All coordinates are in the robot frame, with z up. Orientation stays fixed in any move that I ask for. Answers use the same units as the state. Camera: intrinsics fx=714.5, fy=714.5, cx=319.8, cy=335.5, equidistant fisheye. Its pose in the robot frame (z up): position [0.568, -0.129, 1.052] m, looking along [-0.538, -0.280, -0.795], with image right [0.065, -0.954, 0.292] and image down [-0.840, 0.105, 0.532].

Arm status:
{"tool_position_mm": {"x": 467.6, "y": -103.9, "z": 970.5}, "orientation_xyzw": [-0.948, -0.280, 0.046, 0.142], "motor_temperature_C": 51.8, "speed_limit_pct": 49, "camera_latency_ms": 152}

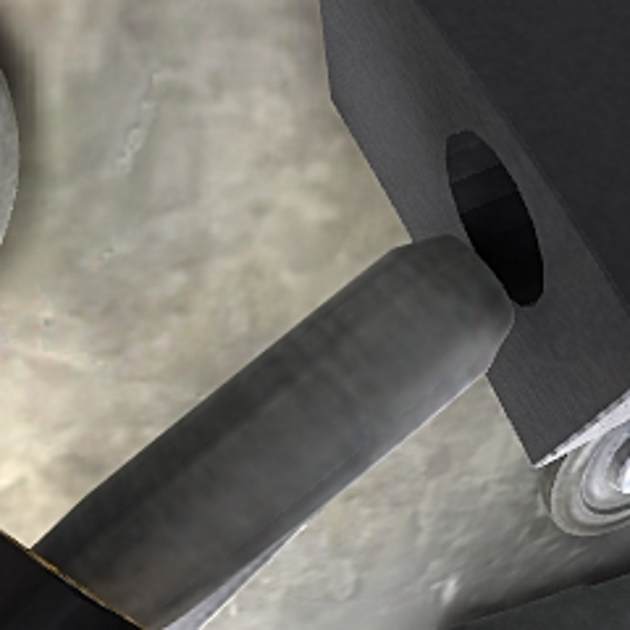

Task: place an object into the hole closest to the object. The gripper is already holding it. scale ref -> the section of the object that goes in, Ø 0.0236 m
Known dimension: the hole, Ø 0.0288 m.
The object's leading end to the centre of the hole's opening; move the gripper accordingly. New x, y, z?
{"x": 477.3, "y": -105.3, "z": 969.6}
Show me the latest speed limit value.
49%
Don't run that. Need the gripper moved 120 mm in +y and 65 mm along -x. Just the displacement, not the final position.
{"x": -65.0, "y": 120.0, "z": 0.0}
